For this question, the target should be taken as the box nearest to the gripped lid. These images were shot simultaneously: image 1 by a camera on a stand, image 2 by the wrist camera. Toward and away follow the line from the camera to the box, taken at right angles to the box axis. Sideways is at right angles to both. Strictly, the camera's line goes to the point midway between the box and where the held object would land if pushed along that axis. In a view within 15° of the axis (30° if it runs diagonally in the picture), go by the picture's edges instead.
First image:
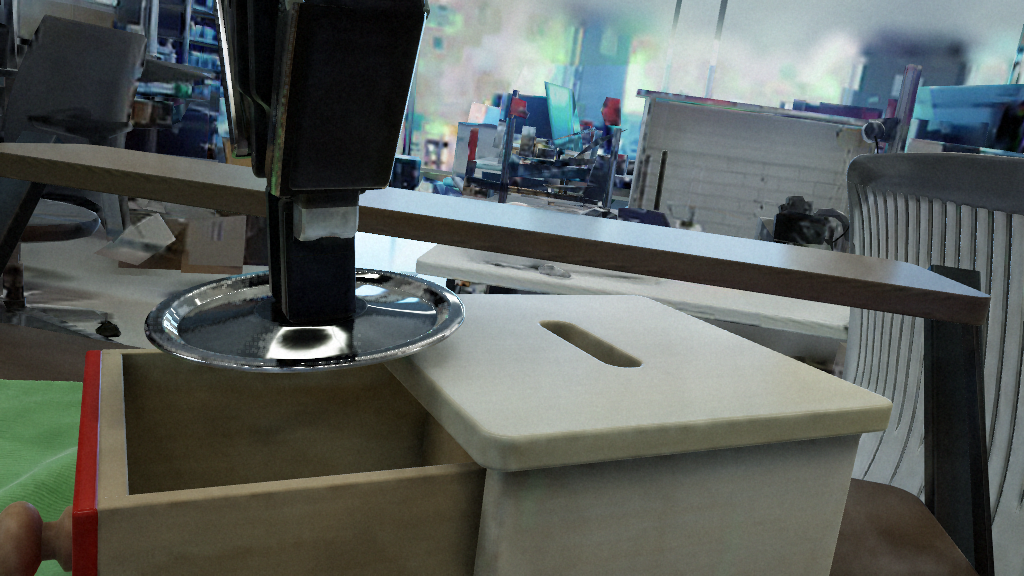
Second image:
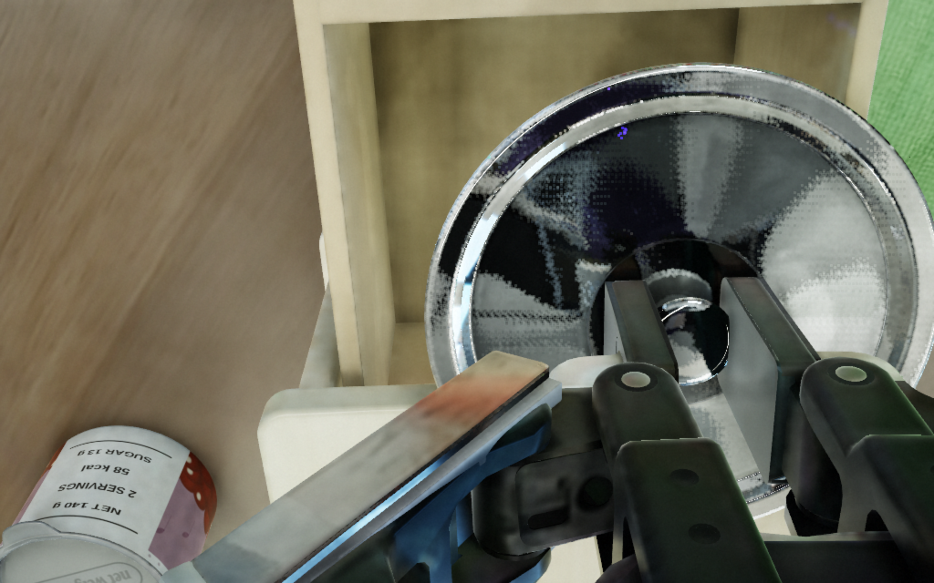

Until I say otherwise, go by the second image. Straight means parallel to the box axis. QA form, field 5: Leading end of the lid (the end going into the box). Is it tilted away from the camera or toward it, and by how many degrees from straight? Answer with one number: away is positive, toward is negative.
8°
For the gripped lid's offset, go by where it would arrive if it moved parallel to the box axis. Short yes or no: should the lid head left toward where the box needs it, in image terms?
Yes
